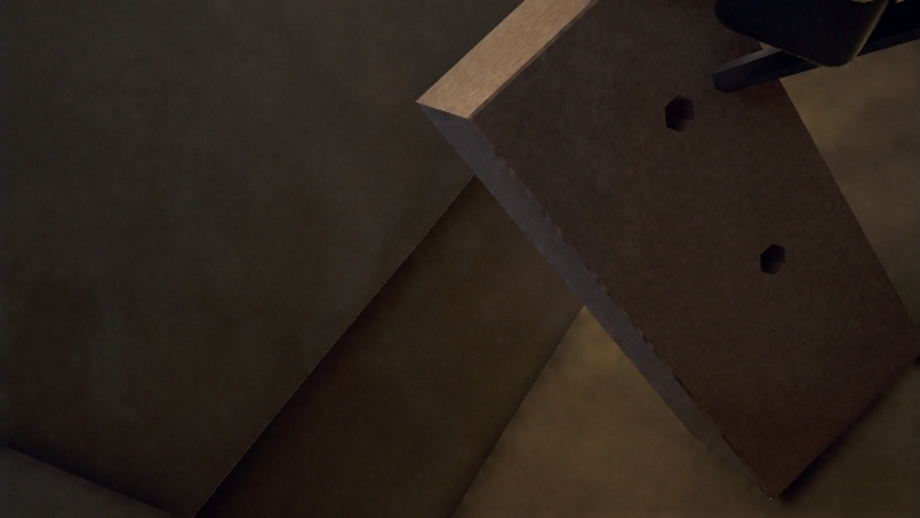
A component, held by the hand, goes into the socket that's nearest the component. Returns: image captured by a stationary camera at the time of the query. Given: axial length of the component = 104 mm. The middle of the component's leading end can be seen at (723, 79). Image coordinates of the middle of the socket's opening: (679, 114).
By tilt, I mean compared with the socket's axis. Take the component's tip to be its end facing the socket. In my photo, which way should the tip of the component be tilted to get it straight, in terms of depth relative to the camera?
Toward the camera
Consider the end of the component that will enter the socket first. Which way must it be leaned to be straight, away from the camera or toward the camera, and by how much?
Toward the camera, 6°
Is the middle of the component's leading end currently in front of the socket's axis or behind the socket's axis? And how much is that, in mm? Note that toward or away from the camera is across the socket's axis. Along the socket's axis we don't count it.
6 mm behind
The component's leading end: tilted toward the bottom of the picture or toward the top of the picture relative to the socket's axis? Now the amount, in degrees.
13° down
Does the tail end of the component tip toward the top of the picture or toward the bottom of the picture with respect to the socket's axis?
up
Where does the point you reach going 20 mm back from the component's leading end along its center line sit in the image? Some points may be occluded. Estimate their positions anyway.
(798, 55)
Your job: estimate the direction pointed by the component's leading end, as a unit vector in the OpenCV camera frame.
[-0.25, -0.05, 0.97]
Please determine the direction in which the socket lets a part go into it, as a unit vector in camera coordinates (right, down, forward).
[-0.32, -0.28, 0.91]
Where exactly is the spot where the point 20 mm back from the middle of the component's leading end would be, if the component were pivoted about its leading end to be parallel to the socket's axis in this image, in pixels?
(803, 86)
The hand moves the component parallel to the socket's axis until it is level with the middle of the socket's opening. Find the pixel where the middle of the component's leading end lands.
(714, 78)
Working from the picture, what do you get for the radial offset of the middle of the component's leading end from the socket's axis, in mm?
9
